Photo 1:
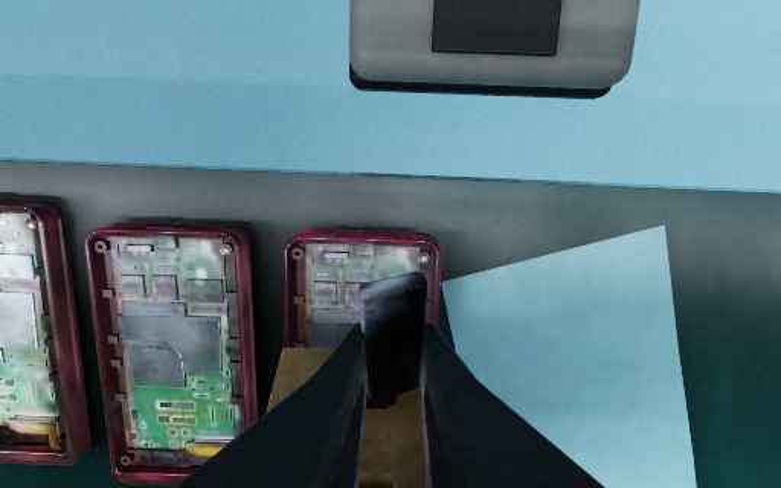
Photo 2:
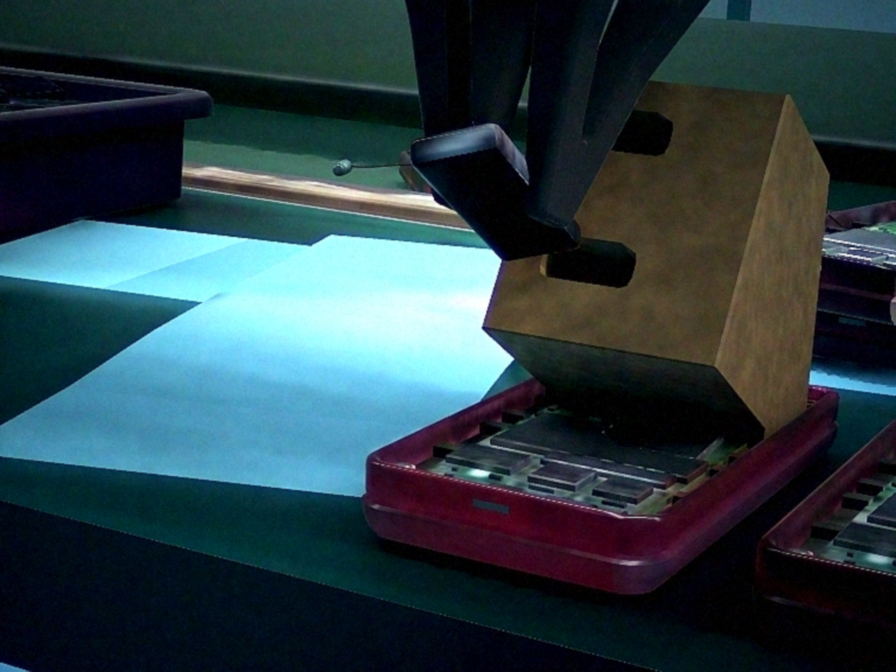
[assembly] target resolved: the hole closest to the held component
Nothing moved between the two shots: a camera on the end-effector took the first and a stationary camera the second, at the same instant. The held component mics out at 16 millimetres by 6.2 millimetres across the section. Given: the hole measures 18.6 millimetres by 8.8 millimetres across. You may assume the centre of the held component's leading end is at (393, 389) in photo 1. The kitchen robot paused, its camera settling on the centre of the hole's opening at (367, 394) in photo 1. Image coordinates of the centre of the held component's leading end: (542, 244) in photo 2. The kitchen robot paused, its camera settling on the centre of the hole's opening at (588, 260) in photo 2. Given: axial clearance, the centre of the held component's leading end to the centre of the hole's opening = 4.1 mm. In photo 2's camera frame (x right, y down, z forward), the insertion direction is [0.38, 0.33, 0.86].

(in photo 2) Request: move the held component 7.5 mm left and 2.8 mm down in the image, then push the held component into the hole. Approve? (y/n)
No. That move goes the wrong way. Twist the held component 19° clockwise, as seen from its tail end. Move the held component 7.5 mm right and 2.8 mm down in the image. Then guide it straight in.
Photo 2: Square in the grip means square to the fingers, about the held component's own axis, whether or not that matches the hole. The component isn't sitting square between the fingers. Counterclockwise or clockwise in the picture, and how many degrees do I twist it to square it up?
Clockwise, 19°
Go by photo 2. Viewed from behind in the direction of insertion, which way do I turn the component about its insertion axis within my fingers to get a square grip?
Clockwise
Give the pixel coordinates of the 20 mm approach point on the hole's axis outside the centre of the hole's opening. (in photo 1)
(365, 357)
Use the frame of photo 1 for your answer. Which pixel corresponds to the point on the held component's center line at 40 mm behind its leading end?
(393, 299)
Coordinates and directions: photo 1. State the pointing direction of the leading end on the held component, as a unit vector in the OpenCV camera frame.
[0.01, 0.75, 0.66]
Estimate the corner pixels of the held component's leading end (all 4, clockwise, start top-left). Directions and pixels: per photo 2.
(501, 238), (582, 223), (584, 250), (502, 265)
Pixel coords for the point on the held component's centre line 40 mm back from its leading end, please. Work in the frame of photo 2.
(465, 157)
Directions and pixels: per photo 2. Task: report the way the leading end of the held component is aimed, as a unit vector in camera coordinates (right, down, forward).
[0.37, 0.32, 0.87]
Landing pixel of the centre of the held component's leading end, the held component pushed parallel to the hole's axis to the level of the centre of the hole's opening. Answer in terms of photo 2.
(549, 252)
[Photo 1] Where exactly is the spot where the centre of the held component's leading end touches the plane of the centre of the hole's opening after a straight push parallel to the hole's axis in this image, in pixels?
(393, 396)
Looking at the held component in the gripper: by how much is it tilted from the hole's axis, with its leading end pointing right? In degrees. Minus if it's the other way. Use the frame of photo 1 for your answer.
1
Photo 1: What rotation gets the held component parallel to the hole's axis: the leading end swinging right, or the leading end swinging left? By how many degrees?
Left, 1°
